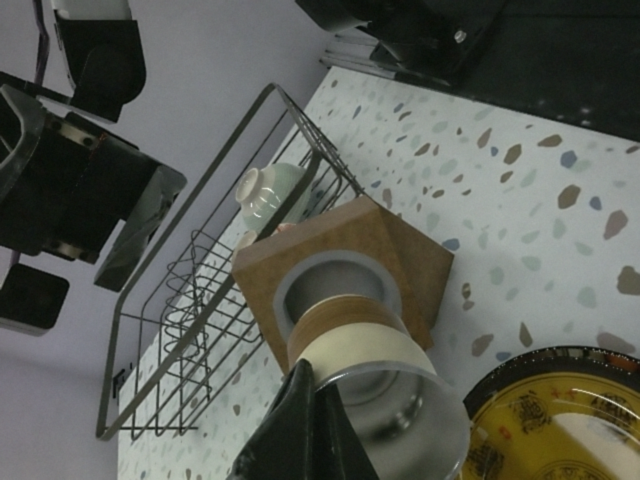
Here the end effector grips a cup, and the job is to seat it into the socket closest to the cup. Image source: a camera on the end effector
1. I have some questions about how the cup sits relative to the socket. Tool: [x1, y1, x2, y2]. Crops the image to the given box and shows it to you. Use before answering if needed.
[210, 160, 480, 430]
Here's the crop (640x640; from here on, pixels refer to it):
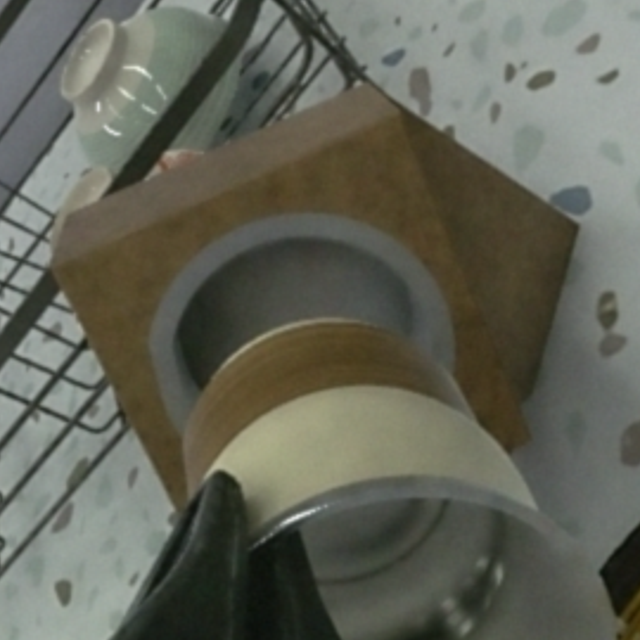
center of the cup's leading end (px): [322, 437]
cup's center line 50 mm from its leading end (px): [361, 563]
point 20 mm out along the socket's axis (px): [310, 393]
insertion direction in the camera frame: [-0.07, -0.25, 0.97]
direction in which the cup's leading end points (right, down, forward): [-0.10, -0.29, 0.95]
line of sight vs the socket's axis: 24.0°
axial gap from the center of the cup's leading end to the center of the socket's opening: 30.9 mm
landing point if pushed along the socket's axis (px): [307, 384]
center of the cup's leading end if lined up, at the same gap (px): [316, 412]

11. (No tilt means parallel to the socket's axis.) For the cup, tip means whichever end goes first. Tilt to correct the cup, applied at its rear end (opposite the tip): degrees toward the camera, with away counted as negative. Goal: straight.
3.2°

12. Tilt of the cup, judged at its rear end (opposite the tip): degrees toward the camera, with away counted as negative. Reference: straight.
-3.2°

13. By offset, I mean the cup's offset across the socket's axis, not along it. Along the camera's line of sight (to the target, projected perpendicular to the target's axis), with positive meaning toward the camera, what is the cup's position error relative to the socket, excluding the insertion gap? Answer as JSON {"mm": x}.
{"mm": -6.7}
